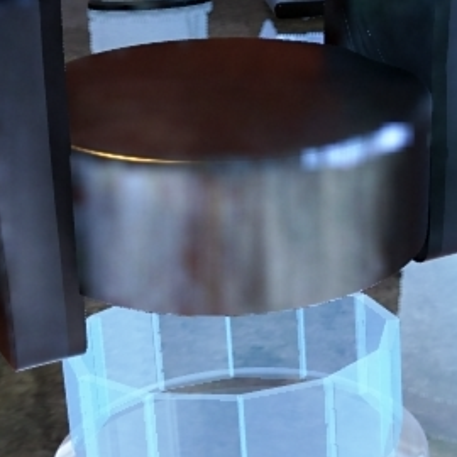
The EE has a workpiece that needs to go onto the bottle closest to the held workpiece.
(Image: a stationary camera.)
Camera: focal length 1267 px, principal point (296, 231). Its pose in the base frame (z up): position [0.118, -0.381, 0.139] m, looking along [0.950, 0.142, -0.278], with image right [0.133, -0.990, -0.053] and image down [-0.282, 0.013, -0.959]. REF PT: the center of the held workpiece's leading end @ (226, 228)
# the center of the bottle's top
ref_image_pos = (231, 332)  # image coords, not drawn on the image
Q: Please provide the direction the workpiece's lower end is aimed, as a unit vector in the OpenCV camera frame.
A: [0.01, 0.92, 0.40]
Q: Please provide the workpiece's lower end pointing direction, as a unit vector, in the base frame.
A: [0.12, 0.06, -0.99]
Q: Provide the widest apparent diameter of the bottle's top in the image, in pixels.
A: 337
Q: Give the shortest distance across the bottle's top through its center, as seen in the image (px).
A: 118
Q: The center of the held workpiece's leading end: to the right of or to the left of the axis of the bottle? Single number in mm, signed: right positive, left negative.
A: 0
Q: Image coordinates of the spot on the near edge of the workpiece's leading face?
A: (232, 321)
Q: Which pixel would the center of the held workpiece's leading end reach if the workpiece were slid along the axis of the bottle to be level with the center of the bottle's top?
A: (233, 332)
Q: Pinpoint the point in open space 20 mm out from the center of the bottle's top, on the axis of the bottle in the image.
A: (218, 154)
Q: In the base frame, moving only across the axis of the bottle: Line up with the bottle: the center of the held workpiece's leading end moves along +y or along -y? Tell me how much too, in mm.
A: 0 mm
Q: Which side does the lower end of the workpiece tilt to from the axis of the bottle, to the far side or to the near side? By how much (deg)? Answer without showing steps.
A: 8° to the far side
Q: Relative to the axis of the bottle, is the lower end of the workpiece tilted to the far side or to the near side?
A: far side
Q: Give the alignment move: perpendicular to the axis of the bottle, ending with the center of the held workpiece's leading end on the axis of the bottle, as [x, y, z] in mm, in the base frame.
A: [0.0, 0.2, 0.0]
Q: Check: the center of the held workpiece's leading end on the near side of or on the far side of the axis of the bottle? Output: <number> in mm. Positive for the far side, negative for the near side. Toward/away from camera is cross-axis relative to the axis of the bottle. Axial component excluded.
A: 0
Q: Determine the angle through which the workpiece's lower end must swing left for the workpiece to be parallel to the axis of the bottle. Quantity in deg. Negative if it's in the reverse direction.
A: -2
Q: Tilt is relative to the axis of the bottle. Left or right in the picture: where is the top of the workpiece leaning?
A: Right
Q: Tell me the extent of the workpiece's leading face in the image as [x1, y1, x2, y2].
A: [22, 158, 427, 321]
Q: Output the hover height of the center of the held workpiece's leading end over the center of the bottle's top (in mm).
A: 12
